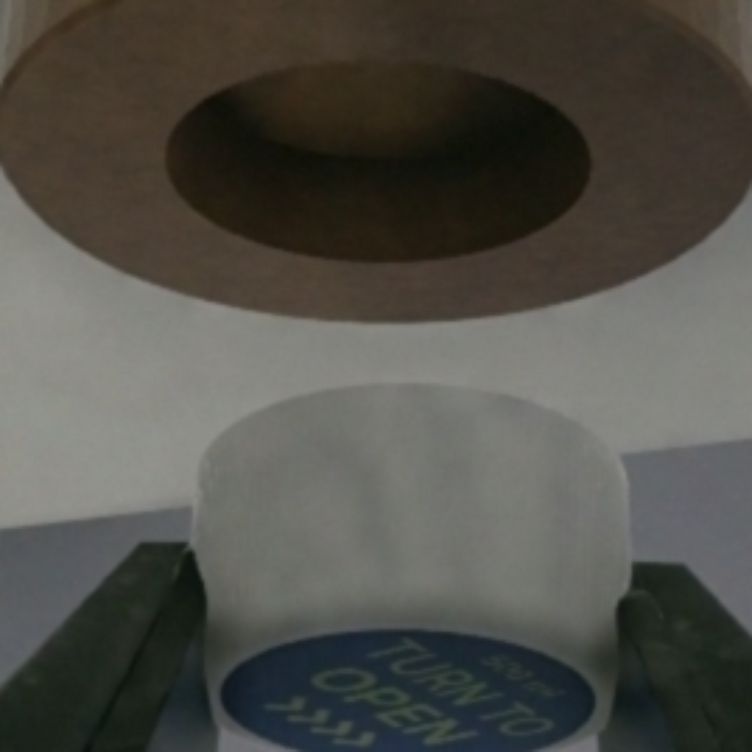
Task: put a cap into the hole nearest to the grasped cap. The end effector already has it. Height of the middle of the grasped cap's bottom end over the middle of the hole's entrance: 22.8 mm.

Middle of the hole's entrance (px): (378, 170)
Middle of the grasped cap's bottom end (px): (411, 486)
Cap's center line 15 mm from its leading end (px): (407, 690)
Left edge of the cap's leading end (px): (196, 481)
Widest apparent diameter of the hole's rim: 426 px
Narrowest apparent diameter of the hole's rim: 202 px
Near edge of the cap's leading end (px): (415, 380)
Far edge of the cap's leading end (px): (408, 575)
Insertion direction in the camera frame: [0.02, -0.90, 0.44]
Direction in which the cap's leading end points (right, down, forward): [0.02, -0.84, 0.55]
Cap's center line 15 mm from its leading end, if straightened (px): (409, 698)
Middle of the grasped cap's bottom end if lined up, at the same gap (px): (372, 464)
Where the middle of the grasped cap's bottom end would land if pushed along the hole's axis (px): (414, 198)
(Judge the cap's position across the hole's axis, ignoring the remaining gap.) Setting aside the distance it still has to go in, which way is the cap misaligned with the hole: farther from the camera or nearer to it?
Farther
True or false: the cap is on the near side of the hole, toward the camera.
False
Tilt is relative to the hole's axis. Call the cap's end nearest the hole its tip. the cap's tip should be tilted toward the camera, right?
yes
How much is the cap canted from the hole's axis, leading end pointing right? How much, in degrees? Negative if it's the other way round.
0
